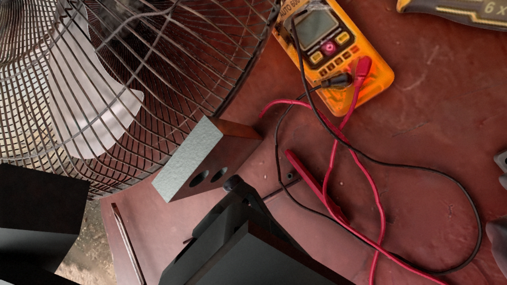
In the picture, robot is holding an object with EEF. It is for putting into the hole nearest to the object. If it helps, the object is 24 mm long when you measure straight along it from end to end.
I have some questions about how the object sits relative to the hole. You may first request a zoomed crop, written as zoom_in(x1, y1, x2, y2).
zoom_in(180, 120, 280, 220)
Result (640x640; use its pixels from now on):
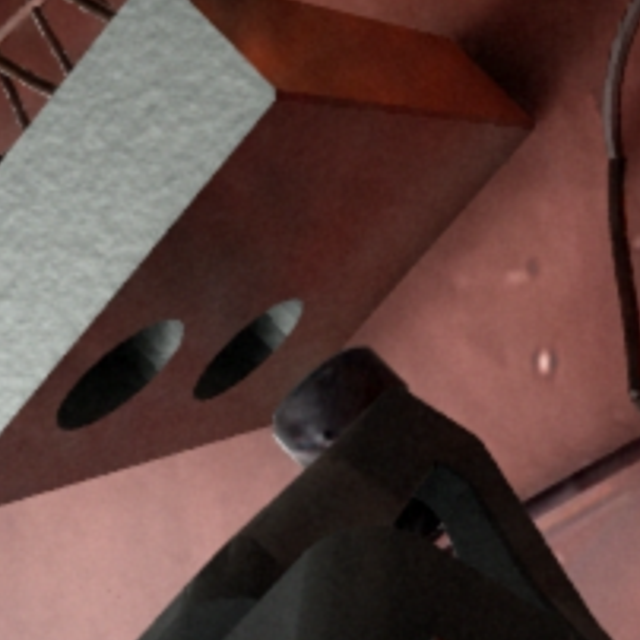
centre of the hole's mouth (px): [248, 350]
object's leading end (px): [314, 383]
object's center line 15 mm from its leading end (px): [393, 471]
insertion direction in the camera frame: [-0.68, -0.68, 0.28]
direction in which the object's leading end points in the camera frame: [-0.68, -0.68, 0.28]
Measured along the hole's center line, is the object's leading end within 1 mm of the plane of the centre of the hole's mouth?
no
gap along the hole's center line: 11.8 mm
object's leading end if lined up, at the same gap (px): [306, 414]
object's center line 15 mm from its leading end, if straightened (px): [393, 471]
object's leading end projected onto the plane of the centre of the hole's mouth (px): [254, 317]
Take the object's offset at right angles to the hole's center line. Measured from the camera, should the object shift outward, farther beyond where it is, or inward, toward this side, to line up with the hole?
Outward
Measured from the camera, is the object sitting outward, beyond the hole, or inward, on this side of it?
Inward
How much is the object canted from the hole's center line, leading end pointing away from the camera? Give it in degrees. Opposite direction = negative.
0
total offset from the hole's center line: 9.8 mm
